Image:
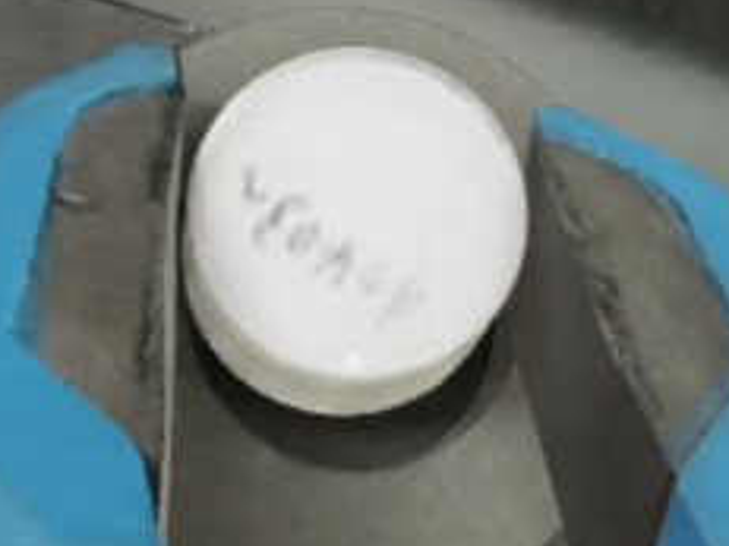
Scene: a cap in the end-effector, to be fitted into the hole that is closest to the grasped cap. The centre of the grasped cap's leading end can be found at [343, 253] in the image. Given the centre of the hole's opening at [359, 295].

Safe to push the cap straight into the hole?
No. Swing the cap's tail end 7° right, pivoting on its leading end. Move the cap 3.8 mm right and 3.7 mm down in the image. Then slide it straight in.
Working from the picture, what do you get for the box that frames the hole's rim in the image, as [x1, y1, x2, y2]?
[185, 129, 524, 471]
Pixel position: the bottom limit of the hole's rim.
[358, 472]
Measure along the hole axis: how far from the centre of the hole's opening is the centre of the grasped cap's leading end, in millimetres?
Hard to tell from nearly end-on: probably 0 to 17 mm. A side view would settle it.
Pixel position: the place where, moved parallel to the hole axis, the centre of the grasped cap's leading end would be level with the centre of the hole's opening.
[331, 266]
